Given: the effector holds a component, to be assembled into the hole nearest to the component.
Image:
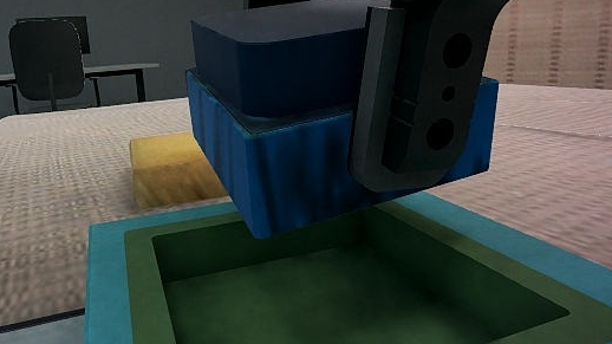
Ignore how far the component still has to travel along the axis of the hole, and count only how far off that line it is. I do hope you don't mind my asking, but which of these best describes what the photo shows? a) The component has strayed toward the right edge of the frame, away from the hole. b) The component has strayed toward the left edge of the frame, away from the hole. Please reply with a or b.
a
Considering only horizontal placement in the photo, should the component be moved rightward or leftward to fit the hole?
It should be moved leftward.
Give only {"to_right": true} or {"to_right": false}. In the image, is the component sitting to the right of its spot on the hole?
{"to_right": true}
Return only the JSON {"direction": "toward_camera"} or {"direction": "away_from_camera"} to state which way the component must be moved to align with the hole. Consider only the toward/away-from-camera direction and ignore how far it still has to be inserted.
{"direction": "toward_camera"}
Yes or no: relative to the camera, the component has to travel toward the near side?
Yes
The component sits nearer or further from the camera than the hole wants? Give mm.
Further, 37.9 mm.
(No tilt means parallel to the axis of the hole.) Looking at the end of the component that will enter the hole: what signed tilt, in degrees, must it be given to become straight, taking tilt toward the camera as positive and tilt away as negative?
11°
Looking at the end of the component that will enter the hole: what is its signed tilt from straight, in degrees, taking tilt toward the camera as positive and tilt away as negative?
-11°
